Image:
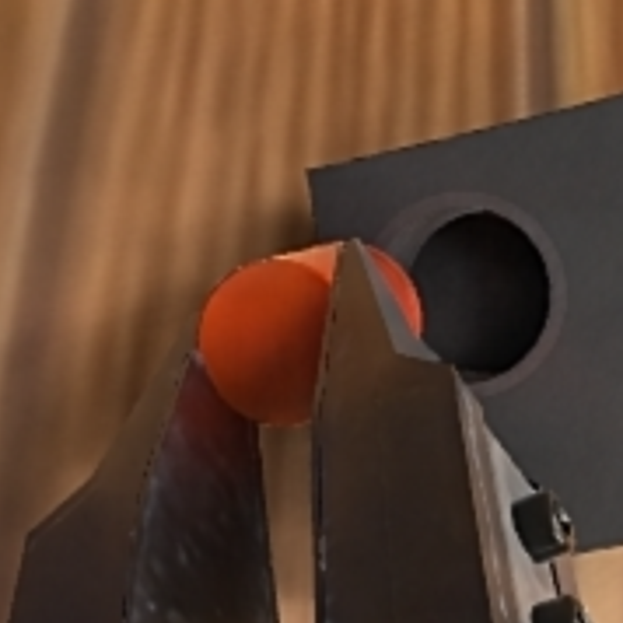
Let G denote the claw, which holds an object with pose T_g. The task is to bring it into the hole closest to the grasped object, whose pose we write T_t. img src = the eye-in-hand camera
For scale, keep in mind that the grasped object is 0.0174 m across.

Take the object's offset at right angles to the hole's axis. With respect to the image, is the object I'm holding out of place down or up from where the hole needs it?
down

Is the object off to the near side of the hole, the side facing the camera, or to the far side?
far

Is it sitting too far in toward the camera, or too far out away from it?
Too far out away from it

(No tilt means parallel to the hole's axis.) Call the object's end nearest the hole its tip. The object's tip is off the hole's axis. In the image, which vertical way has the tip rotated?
Up

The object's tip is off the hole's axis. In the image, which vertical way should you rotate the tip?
Down

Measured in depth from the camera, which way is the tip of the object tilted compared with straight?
Away from the camera

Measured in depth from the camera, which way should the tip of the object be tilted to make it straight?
Toward the camera
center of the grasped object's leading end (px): (344, 318)
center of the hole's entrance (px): (460, 295)
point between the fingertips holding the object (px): (292, 284)
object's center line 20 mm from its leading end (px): (288, 339)
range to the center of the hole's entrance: 14.2 cm

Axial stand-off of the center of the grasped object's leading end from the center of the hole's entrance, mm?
Unclear when looking along the axis: probably 0 to 6 mm. A look from the side would help.
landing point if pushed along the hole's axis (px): (346, 318)
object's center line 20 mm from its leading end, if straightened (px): (280, 326)
